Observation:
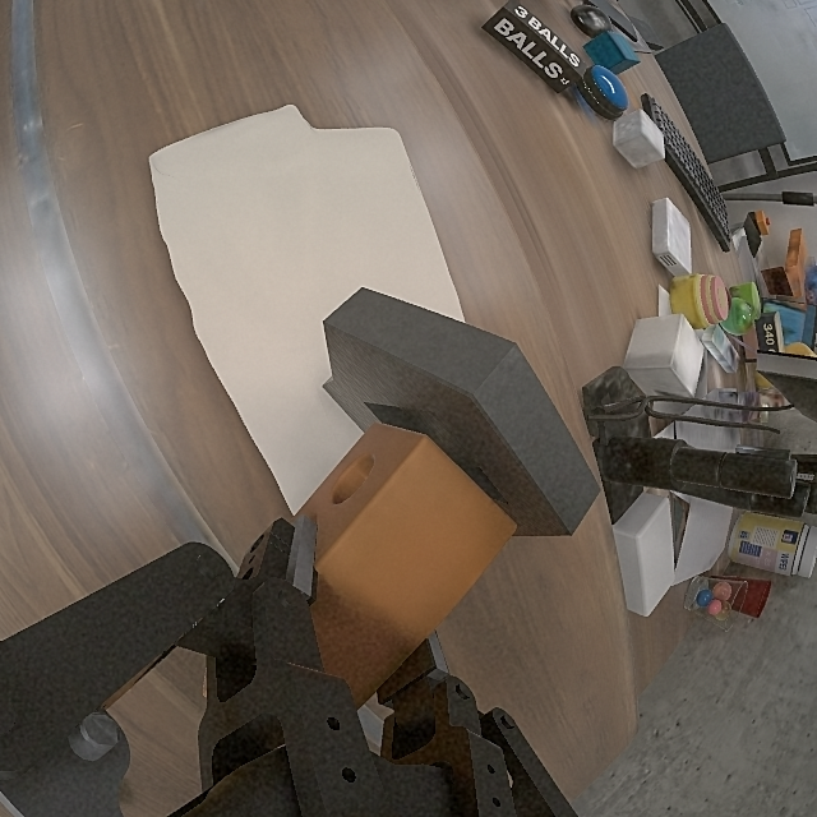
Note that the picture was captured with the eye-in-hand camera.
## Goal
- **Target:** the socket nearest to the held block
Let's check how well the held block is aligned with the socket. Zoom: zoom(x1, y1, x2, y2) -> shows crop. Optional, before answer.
zoom(240, 310, 610, 680)
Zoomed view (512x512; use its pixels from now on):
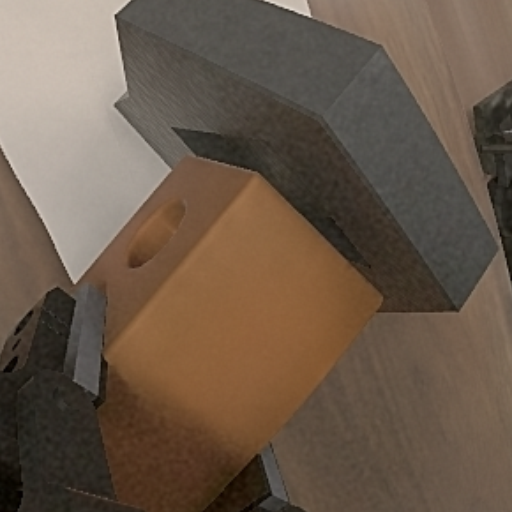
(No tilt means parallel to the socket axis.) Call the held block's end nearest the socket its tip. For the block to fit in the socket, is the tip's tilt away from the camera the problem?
No
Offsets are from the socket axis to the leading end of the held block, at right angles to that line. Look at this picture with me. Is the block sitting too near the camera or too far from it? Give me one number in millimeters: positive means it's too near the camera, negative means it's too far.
+11 mm
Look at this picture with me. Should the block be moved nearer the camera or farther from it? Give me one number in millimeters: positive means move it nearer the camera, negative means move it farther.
-11 mm
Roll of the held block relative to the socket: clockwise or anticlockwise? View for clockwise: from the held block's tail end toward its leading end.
anticlockwise
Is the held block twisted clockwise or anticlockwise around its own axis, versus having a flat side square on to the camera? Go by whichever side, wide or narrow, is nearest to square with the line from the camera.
clockwise
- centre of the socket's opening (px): [262, 192]
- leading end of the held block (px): [275, 217]
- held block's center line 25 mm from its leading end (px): [206, 297]
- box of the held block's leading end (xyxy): [186, 151, 388, 298]
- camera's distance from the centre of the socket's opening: 14.6 cm
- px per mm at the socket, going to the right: 3.8
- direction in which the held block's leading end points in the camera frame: [0.65, -0.73, 0.20]
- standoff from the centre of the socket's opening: 6 mm
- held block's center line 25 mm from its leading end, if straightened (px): [206, 297]
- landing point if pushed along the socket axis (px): [290, 200]
